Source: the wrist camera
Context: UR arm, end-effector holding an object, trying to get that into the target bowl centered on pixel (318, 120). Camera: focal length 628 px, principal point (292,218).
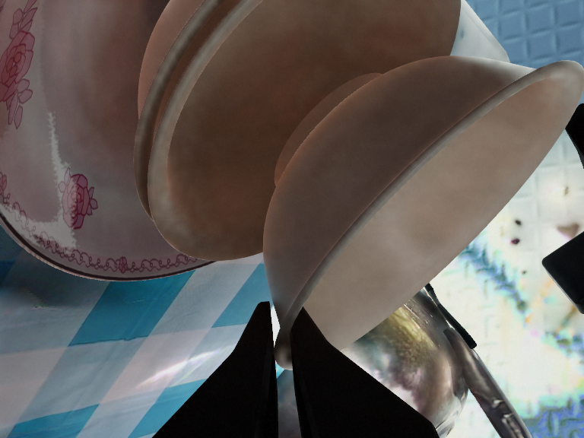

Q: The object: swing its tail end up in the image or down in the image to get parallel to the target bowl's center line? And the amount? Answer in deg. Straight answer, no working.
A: up, 2 deg
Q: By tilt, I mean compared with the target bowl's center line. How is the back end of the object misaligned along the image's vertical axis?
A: Tilted down
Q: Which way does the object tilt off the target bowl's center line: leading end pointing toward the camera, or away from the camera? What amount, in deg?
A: toward, 4 deg
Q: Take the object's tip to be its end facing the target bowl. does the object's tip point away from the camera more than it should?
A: no
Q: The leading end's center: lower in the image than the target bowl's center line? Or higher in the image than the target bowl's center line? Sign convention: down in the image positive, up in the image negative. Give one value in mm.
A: 0.5
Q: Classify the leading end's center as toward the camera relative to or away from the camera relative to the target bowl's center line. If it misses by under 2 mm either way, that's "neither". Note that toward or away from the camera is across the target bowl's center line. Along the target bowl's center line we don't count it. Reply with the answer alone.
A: away
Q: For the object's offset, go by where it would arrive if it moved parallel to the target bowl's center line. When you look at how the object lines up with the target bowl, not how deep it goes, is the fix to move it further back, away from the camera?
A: No
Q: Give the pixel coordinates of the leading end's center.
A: (334,137)
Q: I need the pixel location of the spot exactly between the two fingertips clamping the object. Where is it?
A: (279,317)
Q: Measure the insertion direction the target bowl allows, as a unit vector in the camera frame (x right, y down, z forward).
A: [-0.63, -0.64, 0.44]
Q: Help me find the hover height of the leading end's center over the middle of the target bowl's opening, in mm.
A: 2.1 mm
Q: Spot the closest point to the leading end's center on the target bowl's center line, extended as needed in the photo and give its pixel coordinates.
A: (322,124)
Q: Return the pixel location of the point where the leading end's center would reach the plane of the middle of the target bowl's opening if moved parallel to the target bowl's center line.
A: (330,133)
